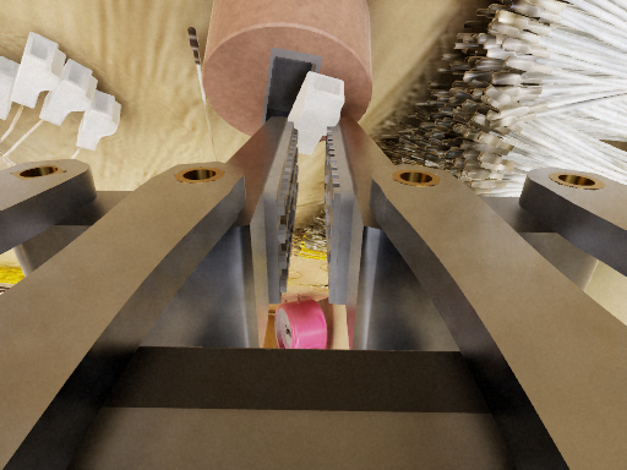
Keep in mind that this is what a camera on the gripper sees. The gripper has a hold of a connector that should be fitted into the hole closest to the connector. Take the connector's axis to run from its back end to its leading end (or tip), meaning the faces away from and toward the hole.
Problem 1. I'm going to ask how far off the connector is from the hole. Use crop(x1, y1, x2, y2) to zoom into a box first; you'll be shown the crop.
crop(220, 20, 410, 210)
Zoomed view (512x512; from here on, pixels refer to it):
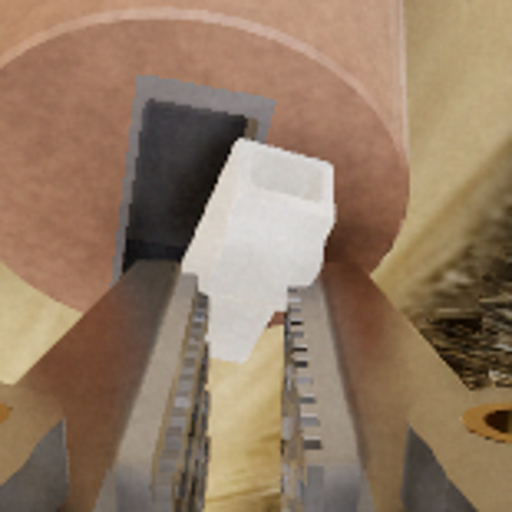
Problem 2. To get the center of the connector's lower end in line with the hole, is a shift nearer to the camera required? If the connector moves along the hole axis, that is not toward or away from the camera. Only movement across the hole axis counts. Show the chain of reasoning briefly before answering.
Leading end at (241, 237), hole at (182, 210)
Gap along the axis ≈ 0.6 mm
Pushed straight in, it lands at (241, 233)
Its miss has a component of 18.8 px further from the camera
Scale that way ≈ 6.43 px/mm
Offset = 18.8 / 6.43 = 2.9 mm
Answer: Yes
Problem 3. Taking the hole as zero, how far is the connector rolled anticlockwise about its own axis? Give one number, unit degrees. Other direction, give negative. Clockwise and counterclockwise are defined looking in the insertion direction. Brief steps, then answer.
Across its leading end, its midline runs from (197, 226) to (285, 248)
Matched to the hole, that would run from (195, 230) to (286, 244)
So it's rolled about 7° clockwise
Answer: -7
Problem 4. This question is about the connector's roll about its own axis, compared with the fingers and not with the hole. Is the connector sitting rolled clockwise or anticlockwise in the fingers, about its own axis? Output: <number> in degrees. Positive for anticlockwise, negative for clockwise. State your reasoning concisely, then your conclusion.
Across its leading end, its midline runs from (197, 226) to (285, 248)
Square in the fingers, that would run from (195, 236) to (288, 238)
So it's rolled about 19° clockwise
Answer: -19
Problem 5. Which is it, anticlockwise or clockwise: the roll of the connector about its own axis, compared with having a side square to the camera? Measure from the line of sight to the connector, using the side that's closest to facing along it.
Clockwise
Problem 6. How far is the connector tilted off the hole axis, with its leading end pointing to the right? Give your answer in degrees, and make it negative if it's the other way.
-1
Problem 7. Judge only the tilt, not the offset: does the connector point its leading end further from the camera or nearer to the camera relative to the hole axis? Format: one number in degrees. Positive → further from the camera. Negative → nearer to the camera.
1
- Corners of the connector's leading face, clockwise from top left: (237, 134), (335, 161), (245, 317), (164, 299)
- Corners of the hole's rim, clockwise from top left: (144, 98), (260, 119), (210, 296), (119, 282)
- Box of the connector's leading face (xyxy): [164, 134, 335, 317]
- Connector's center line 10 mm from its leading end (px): (239, 316)
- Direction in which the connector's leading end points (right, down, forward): [0.02, -0.93, 0.35]
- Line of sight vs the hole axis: 50°
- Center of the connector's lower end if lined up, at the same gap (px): (181, 214)
